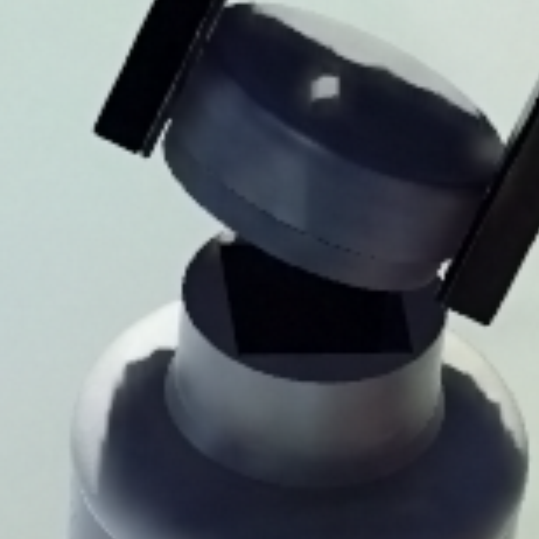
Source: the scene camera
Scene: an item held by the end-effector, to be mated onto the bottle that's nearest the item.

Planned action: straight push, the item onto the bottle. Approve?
No. Swing the item's back end 19.6 deg to the left and 15.0 deg nearer to the camera, pivoting on its bottom. Move the item 2.7 mm to the right. Then slide it straight on.
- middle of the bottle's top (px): (315, 297)
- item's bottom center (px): (301, 203)
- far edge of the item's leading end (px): (295, 137)
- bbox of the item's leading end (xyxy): [162, 116, 440, 291]
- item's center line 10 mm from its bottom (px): (337, 133)
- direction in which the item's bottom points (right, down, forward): [-0.42, 0.81, 0.41]
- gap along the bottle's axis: 14.8 mm
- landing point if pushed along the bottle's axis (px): (291, 299)
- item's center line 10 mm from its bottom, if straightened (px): (308, 136)
